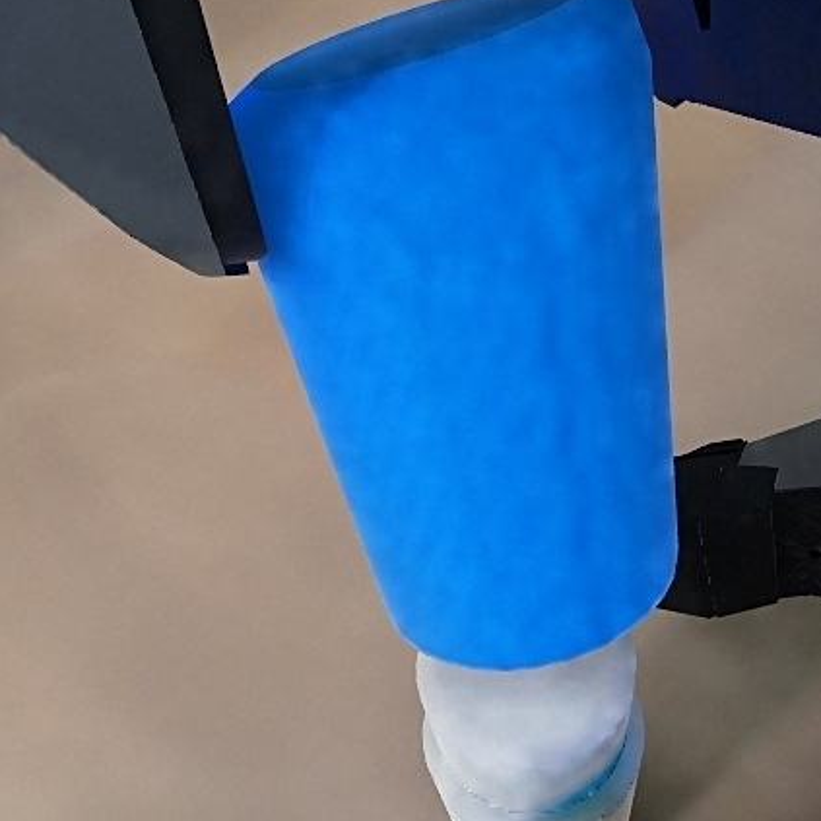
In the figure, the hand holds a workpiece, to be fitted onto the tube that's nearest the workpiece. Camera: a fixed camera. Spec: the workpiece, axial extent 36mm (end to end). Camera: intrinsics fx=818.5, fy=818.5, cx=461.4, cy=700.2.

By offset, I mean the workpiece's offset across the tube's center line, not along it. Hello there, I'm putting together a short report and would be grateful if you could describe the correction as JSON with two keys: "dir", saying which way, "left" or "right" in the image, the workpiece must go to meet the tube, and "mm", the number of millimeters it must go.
{"dir": "left", "mm": 1}

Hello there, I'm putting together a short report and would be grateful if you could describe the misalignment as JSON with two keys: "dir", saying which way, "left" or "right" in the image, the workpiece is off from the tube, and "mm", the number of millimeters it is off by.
{"dir": "right", "mm": 1}

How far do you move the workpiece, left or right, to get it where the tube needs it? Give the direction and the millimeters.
1 mm left

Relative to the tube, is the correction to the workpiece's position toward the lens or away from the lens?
Toward the lens

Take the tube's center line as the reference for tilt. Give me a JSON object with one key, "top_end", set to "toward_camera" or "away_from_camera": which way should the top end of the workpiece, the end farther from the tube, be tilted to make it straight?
{"top_end": "toward_camera"}

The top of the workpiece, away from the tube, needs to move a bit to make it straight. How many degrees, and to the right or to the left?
5° to the right
